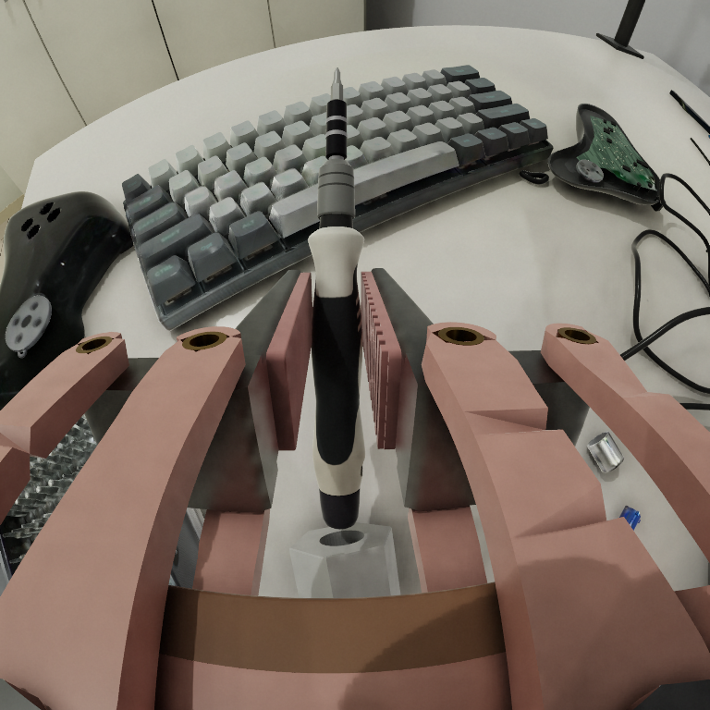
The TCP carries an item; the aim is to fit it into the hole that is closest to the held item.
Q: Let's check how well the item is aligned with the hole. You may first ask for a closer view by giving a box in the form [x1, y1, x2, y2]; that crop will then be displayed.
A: [250, 350, 480, 580]
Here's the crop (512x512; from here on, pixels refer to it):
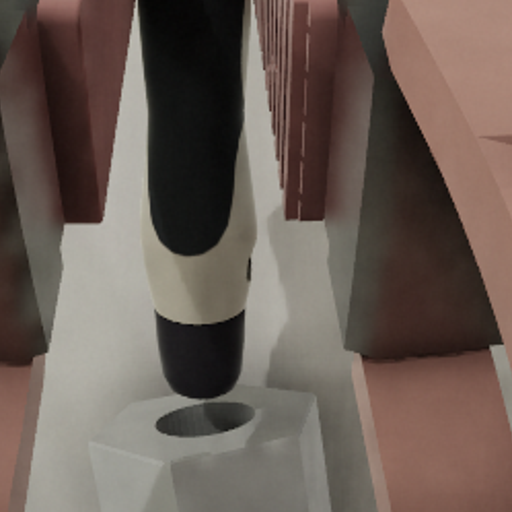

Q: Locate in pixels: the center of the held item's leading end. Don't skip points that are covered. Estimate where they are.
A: [202, 388]

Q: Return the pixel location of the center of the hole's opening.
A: [205, 418]

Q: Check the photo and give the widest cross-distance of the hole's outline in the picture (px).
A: 101 px

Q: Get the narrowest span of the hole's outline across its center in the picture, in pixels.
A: 33 px

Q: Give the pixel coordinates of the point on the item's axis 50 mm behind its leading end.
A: [195, 65]

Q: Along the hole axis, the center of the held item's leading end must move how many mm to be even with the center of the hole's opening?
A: 5.7 mm

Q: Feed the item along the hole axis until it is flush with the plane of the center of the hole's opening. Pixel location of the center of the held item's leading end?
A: [207, 422]

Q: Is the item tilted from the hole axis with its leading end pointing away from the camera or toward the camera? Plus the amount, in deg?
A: away, 16°

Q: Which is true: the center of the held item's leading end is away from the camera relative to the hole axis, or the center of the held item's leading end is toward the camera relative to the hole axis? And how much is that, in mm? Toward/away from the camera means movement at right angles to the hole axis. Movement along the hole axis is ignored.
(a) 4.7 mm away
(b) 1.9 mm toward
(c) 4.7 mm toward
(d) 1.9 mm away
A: b

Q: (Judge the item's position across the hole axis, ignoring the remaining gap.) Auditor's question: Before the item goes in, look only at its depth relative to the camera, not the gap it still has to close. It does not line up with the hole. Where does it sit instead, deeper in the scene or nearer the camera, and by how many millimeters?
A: Nearer the camera, 1.9 mm
